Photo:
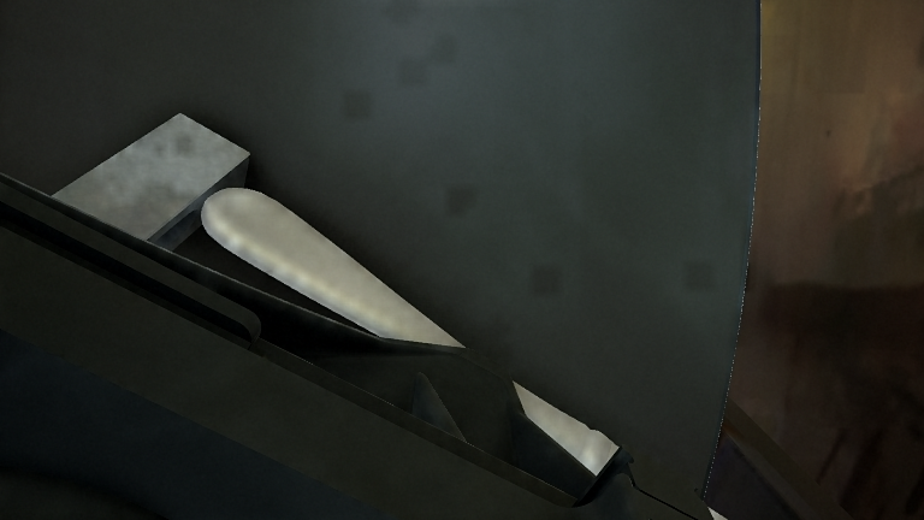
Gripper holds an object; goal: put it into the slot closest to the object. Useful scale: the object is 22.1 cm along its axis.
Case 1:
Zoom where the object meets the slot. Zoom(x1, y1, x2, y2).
zoom(30, 0, 510, 480)
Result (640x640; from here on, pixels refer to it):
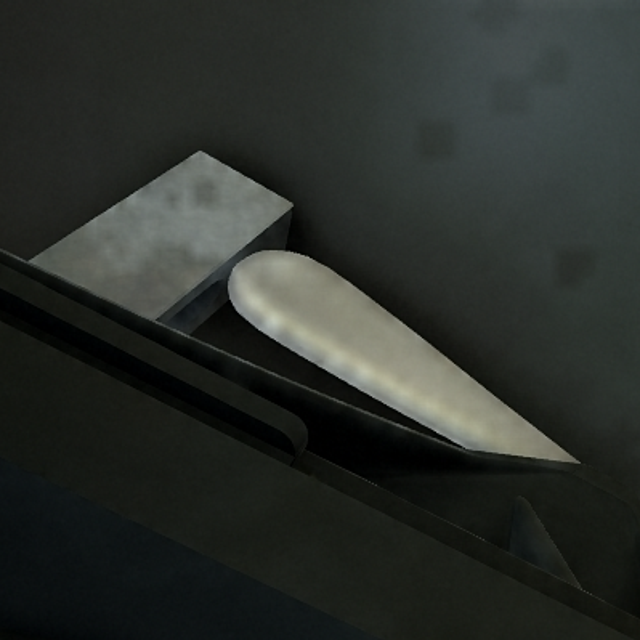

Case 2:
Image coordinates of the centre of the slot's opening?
(187, 314)

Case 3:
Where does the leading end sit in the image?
(242, 261)

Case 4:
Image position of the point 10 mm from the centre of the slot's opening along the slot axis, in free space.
(235, 342)

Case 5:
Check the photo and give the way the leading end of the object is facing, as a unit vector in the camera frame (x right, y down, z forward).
[-0.84, -0.55, 0.05]

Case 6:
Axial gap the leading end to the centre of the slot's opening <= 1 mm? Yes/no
Yes

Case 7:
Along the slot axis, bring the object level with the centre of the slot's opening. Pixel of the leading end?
(238, 260)

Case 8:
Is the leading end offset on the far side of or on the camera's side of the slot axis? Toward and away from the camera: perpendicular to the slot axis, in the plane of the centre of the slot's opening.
Far side

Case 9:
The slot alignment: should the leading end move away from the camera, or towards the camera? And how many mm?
Towards, 6 mm

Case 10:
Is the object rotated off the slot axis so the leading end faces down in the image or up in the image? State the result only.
Up

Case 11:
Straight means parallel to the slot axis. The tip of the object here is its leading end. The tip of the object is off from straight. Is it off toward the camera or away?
away

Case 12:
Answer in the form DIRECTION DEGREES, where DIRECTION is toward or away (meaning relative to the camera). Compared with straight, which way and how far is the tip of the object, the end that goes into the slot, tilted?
away 3

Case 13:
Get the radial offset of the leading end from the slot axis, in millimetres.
15 mm
